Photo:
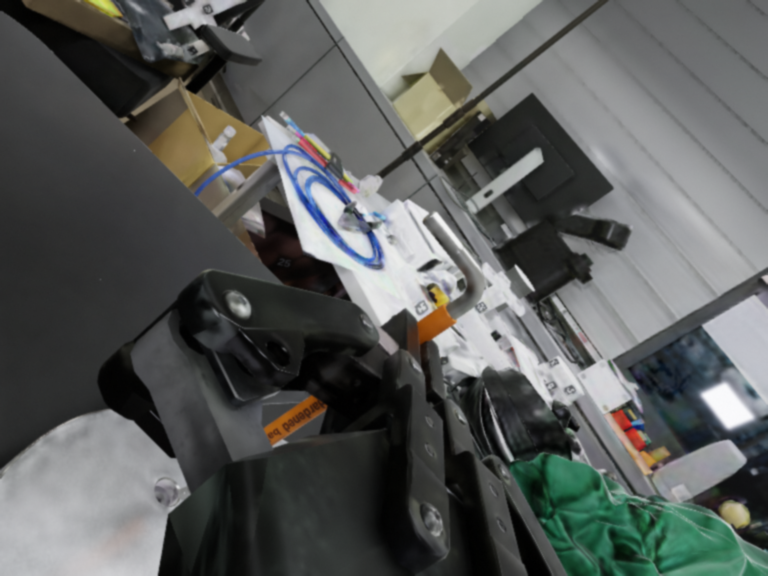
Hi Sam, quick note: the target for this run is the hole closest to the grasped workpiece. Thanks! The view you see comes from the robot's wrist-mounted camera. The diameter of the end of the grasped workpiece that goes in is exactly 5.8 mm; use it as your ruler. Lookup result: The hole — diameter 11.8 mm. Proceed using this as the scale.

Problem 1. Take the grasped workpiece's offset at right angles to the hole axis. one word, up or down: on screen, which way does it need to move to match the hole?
up
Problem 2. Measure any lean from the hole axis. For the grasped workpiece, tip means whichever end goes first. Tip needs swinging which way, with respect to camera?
Toward the camera.
